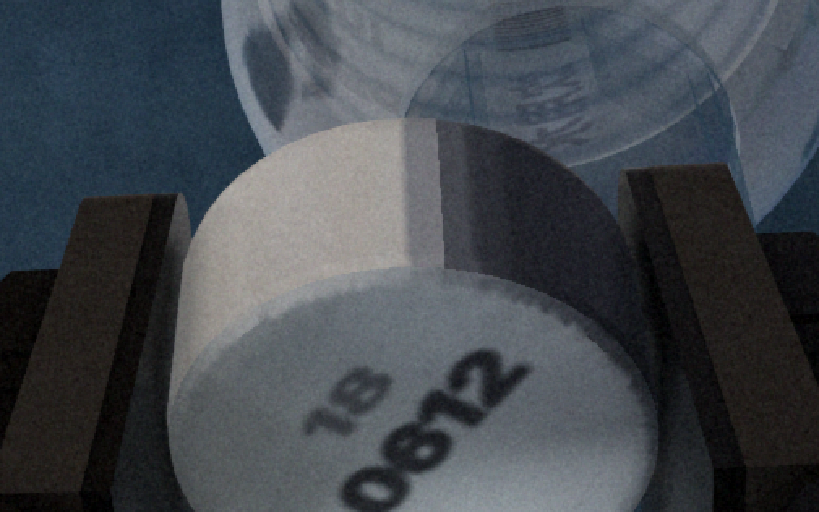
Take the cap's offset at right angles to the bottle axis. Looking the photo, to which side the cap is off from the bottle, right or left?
Left

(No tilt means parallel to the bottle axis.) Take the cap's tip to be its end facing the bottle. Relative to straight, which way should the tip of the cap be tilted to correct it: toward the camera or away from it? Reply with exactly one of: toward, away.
away
